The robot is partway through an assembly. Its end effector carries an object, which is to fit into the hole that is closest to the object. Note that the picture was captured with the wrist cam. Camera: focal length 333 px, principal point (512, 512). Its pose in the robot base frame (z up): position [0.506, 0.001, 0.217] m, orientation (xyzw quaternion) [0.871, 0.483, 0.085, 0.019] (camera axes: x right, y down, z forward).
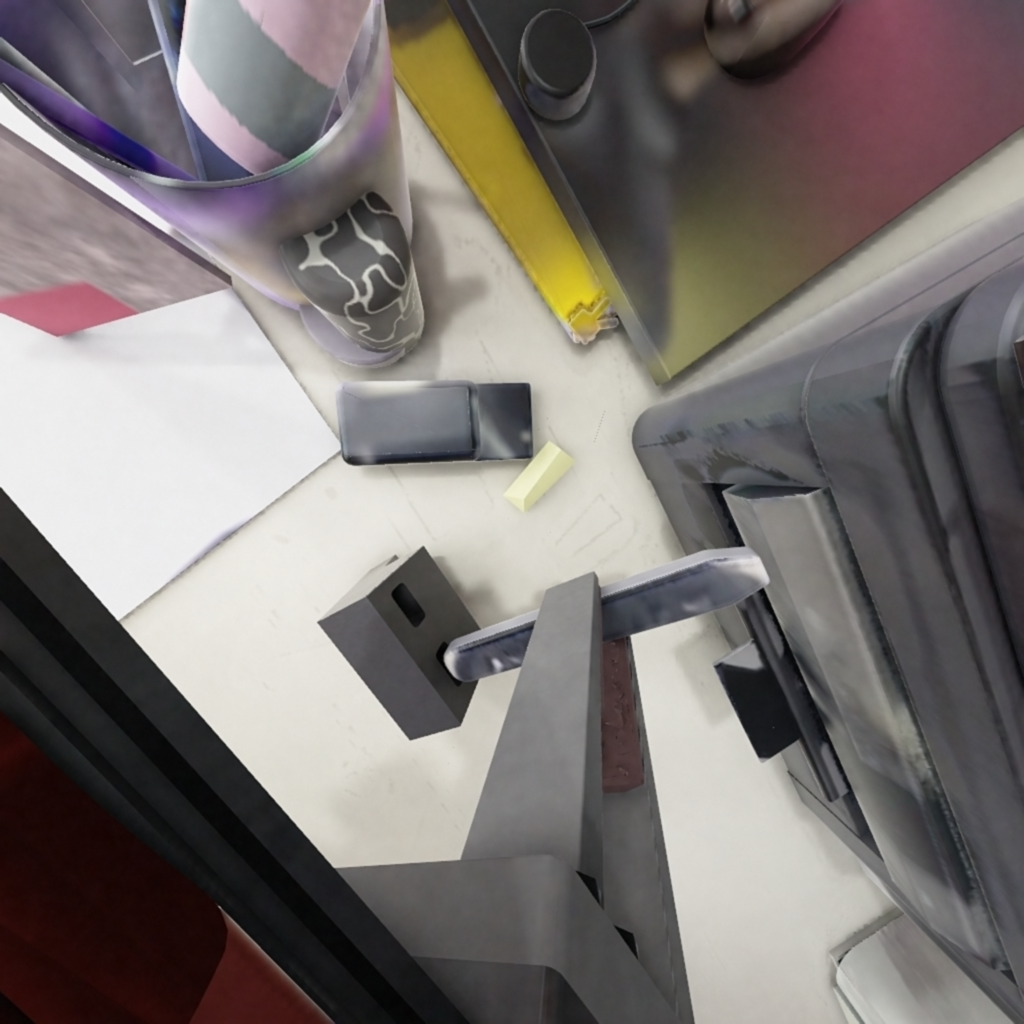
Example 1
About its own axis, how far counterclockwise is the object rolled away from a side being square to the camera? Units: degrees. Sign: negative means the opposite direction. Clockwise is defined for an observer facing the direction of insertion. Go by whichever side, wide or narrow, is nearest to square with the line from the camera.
32.5

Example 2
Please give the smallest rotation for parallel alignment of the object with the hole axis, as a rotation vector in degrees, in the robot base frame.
[-2, -1, 1]

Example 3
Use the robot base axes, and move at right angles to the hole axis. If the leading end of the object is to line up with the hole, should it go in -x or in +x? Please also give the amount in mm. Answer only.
2 mm +x

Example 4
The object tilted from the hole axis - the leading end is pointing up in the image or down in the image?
up

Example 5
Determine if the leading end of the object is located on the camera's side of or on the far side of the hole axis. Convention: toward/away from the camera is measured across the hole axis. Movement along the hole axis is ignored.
camera's side

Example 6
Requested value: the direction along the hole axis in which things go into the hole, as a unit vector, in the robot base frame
[0.00, -0.92, -0.40]

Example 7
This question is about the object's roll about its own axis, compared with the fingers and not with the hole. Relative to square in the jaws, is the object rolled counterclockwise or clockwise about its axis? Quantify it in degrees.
0.2° clockwise

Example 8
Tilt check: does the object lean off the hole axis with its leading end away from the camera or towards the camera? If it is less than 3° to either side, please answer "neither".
neither

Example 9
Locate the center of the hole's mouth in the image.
(451, 663)

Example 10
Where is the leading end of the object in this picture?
(451, 663)

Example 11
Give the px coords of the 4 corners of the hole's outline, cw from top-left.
(444, 639), (466, 671), (458, 689), (434, 655)

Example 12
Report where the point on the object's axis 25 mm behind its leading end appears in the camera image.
(497, 648)

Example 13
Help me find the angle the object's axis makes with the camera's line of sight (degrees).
50.5

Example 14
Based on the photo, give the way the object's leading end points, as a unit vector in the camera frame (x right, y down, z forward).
[-0.83, 0.41, 0.37]

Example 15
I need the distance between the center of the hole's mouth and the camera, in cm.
16.8 cm

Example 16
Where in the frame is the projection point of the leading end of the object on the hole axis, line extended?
(455, 662)

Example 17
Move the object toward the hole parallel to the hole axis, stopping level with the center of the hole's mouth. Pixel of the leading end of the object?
(446, 665)

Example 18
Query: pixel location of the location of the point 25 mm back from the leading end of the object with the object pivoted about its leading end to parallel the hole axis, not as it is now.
(496, 646)

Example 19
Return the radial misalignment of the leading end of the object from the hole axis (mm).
3
